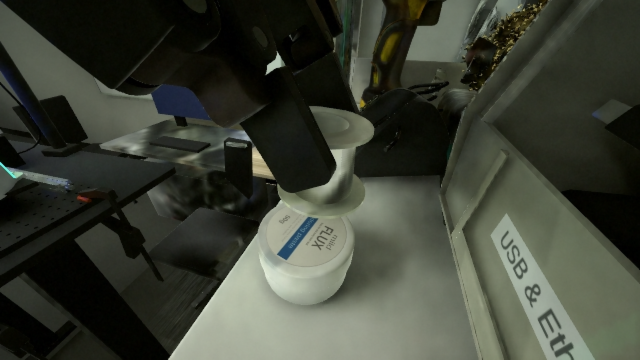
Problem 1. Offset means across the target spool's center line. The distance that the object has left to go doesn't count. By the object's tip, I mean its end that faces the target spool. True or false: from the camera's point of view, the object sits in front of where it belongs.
True

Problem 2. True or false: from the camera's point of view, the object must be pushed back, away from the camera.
True

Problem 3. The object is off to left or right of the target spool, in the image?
Right

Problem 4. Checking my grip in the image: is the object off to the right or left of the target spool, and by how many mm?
Right, 7.7 mm
